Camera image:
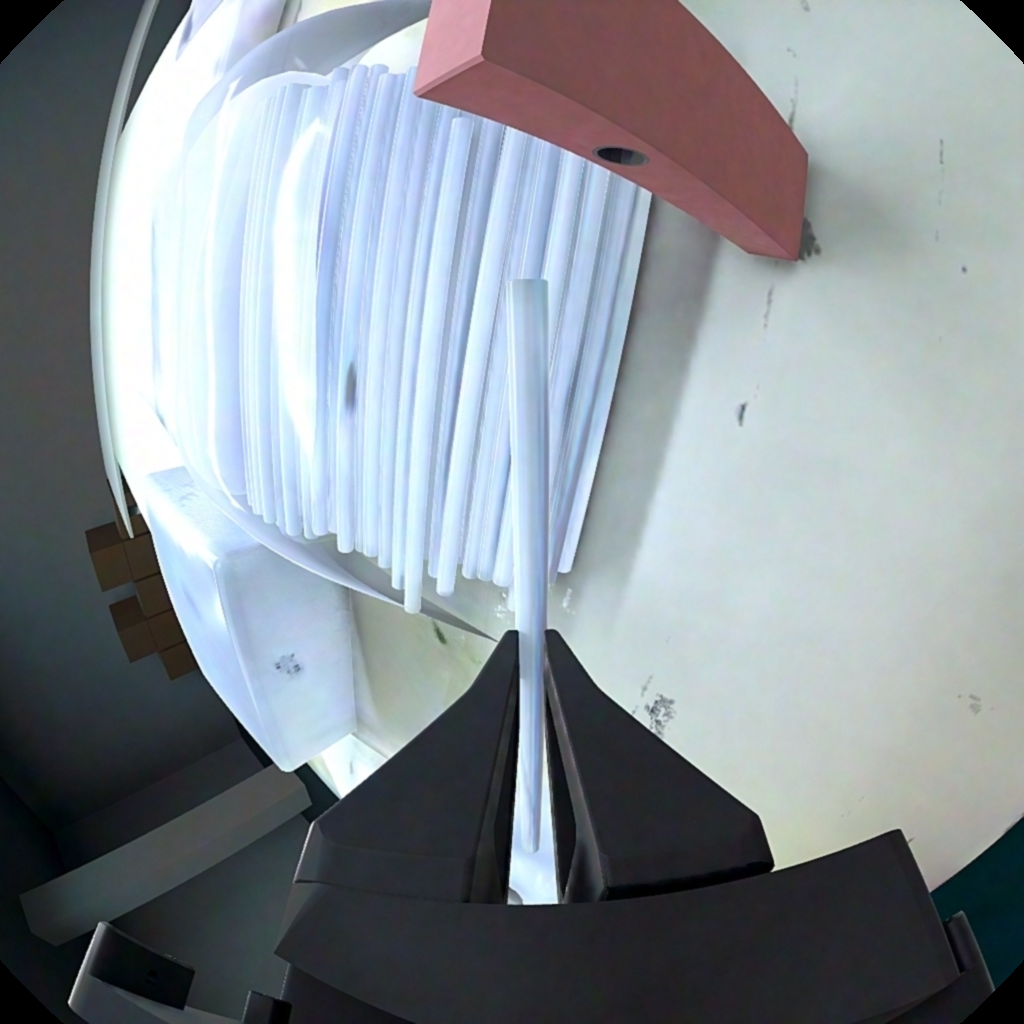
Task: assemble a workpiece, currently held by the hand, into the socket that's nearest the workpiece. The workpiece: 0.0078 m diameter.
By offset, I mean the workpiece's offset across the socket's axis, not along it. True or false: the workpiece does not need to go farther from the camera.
False
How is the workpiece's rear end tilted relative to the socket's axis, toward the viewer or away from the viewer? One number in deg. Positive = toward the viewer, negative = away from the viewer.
-1
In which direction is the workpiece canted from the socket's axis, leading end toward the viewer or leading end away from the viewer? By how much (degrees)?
1° toward
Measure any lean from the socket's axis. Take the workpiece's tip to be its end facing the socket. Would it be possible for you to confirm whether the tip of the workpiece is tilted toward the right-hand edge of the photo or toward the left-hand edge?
It is tilted toward the left-hand edge.
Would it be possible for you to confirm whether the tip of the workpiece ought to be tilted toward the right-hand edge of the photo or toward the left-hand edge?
It ought to be tilted toward the right-hand edge.
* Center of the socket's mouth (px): (620, 156)
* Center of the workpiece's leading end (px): (527, 279)
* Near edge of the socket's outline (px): (623, 148)
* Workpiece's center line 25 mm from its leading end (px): (529, 410)
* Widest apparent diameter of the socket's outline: 48 px
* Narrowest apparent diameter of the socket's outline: 15 px
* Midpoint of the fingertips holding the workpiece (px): (531, 648)
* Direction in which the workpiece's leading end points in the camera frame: [-0.03, -0.90, -0.43]
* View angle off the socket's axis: 70°
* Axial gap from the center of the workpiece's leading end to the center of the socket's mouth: 27.7 mm
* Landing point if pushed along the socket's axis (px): (546, 142)
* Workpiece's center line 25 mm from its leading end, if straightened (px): (510, 409)
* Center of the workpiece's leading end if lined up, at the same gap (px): (602, 291)
